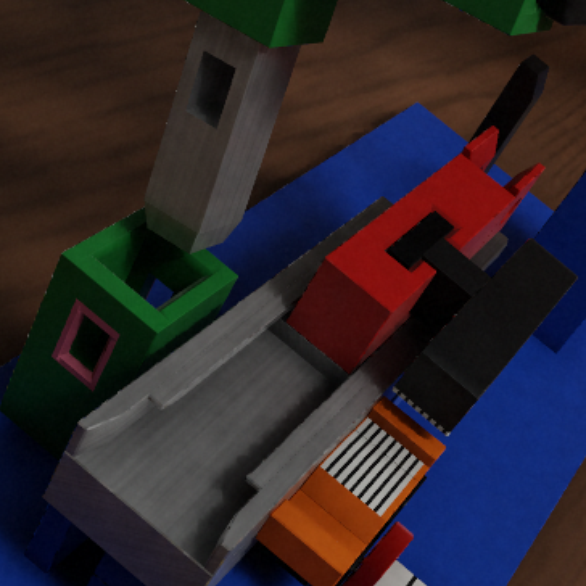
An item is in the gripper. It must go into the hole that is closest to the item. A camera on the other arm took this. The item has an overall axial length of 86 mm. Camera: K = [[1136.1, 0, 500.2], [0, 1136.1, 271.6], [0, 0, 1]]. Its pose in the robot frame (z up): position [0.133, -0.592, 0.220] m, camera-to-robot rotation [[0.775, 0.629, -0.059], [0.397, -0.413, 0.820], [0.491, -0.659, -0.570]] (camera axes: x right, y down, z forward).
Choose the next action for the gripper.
Swing the item's rear end 7° right and 14° towards the camera, pivoting on its lower end. Roll it 5° counterclockwise, as seen from its rear end. Shift the item 3.0 mm left and 6.2 mm towards the camera. Then push it straight in.
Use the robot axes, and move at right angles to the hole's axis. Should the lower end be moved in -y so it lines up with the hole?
yes
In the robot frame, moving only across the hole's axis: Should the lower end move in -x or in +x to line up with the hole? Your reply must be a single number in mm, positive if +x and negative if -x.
-0.3
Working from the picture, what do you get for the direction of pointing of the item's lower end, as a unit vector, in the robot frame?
[0.21, -0.18, -0.96]
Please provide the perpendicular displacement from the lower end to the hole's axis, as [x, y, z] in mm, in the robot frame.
[-0.3, -6.9, 0.0]
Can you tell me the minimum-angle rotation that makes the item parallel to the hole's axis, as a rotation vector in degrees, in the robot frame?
[10, 12, 0]
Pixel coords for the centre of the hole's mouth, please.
[154, 264]
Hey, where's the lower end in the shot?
[185, 235]
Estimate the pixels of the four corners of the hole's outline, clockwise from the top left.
[93, 254], [149, 222], [211, 273], [158, 309]
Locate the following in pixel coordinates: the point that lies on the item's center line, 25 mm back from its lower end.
[221, 123]
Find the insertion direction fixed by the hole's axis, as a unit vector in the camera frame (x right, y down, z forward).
[-0.49, 0.66, 0.57]
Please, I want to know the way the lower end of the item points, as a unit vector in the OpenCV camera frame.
[-0.38, 0.84, 0.39]
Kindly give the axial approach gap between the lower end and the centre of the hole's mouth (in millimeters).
4.7
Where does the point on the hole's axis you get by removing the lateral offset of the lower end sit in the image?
[161, 248]
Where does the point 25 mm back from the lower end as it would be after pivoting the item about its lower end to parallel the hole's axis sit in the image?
[229, 144]
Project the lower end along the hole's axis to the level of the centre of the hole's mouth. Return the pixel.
[177, 251]
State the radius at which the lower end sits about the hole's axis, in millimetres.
6.9
